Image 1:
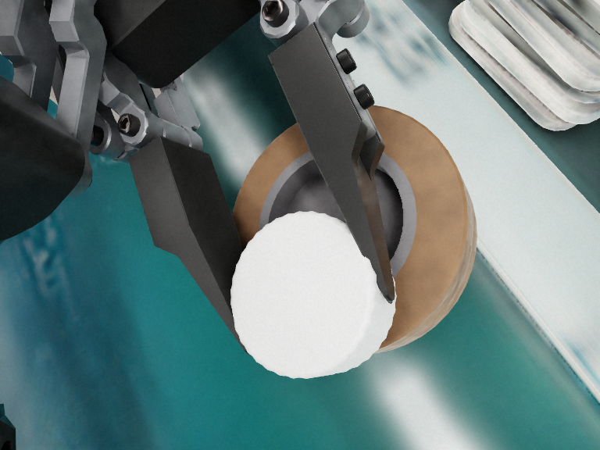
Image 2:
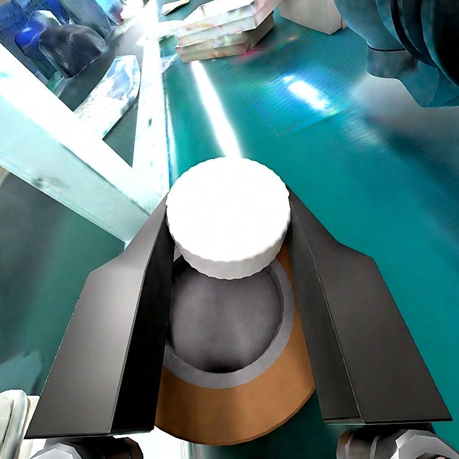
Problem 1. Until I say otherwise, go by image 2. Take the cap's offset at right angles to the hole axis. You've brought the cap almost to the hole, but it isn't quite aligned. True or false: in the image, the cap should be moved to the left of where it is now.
True
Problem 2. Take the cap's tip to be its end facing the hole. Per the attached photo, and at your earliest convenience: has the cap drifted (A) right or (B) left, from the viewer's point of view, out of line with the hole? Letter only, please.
A
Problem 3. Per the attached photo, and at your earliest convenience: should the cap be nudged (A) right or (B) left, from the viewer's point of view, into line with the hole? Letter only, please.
B
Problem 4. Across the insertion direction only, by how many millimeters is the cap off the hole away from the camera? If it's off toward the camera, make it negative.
+20.9 mm
